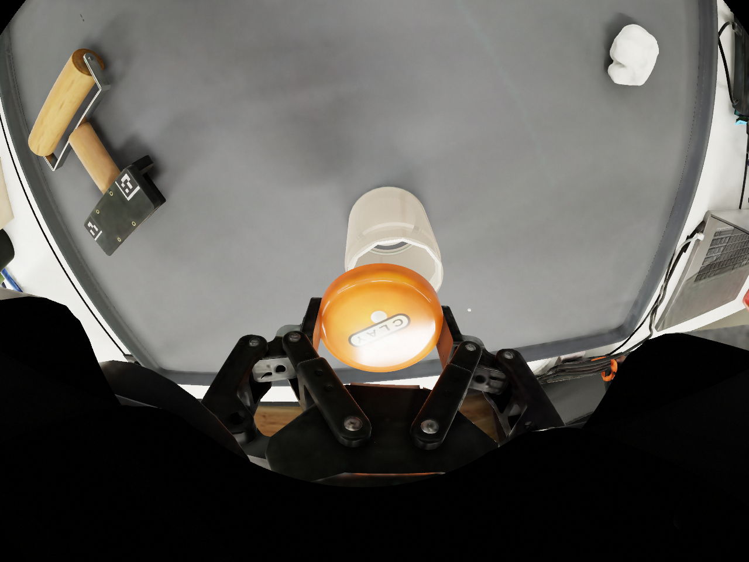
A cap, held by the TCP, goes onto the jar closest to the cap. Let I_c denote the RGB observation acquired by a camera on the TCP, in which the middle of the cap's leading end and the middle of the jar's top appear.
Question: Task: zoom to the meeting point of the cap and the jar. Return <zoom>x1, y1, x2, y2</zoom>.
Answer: <zoom>270, 160, 490, 380</zoom>
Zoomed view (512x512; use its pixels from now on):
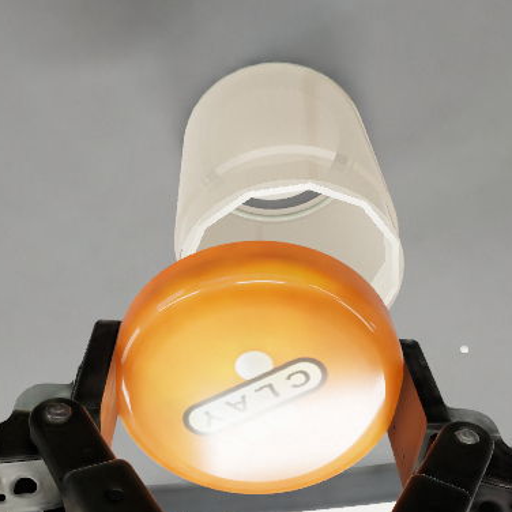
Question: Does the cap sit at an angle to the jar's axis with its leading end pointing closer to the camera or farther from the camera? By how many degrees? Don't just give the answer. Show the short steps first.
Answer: If it were straight, the cap would be seen about 45° from end-on
It's seen about 37° from end-on
Its back end leans 45 - 37 = 8° closer to the camera, so its leading end points farther from the camera
Answer: farther, 8°
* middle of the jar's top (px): (292, 279)
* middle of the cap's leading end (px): (257, 364)
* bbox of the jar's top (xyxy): [182, 184, 399, 357]
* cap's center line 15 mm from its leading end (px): (258, 402)
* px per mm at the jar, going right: 3.4
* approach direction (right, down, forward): [-0.03, -0.62, 0.78]
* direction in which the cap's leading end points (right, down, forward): [-0.01, -0.51, 0.86]
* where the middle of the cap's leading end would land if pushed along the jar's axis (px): (252, 280)
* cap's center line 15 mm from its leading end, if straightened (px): (259, 408)
